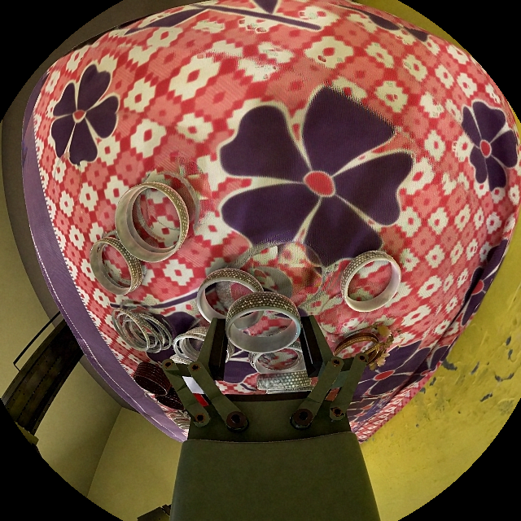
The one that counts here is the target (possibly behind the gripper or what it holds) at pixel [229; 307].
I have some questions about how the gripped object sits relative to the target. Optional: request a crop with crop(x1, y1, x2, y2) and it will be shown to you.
crop(170, 150, 370, 350)
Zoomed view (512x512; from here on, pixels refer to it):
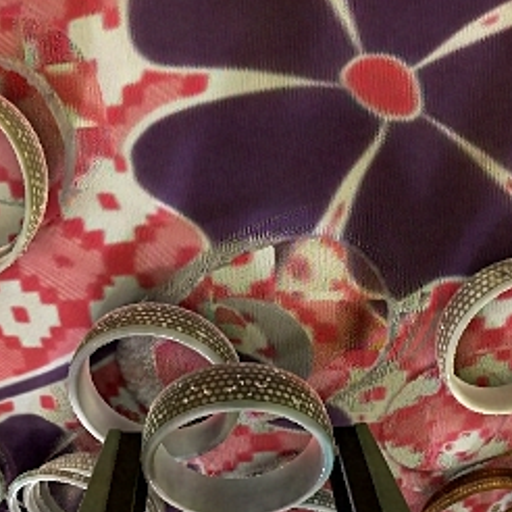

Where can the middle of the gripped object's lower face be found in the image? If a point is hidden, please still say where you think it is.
(236, 429)

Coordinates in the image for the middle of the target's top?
(151, 402)

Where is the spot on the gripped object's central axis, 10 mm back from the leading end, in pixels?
(237, 450)

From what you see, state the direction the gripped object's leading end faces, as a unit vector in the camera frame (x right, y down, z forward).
[-0.02, -0.52, 0.85]

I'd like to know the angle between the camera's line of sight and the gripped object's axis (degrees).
48

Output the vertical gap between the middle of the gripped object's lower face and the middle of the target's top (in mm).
6

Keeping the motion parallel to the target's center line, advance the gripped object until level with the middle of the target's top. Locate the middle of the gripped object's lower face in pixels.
(237, 418)

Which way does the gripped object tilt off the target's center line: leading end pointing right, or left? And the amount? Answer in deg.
5° left

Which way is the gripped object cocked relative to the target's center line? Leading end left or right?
Left

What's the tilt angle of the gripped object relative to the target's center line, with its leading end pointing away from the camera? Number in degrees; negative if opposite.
-5

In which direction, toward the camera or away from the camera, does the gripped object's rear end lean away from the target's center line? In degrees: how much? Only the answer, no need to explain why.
5° away

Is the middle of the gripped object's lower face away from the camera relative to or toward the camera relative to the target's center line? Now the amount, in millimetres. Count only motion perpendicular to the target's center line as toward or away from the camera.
1 mm away

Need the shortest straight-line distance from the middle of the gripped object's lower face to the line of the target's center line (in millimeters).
32
